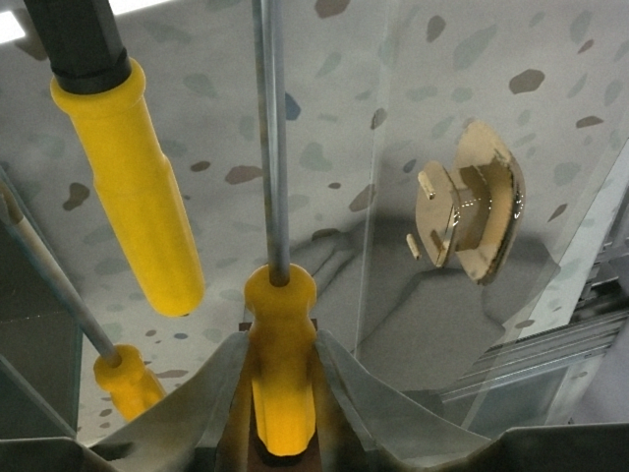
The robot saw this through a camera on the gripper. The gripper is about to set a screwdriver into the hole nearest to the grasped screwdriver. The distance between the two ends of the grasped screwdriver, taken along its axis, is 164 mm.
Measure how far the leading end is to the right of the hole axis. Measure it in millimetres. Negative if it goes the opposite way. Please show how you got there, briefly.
Leading end at [286, 432], hole at [281, 438]
Gap along the axis ≈ 4.1 mm
Pushed straight in, it lands at [286, 437]
Its miss has a component of 5.5 px to the right
Scale that way ≈ 3.1 px/mm
Offset = 5.5 / 3.1 = 1.8 mm
Answer: 1.8
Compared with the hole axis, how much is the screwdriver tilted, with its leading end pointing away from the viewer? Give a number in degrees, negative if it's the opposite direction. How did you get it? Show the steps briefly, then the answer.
Leading end at [286, 432]
50 mm back along its center line: [281, 330]
If it were straight, that would be at [281, 356]
The difference has a component of 27.1 px away from the viewer
At about 3.51 px/mm, that's 27.1 / 3.51 = 7.7 mm
Its back end leans asin(7.7 / 50) = 9° that way, so its leading end points toward the viewer
Answer: -9
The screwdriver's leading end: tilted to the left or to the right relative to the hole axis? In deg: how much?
1° left
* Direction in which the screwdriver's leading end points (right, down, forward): [-0.01, 0.77, 0.64]
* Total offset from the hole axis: 1.8 mm
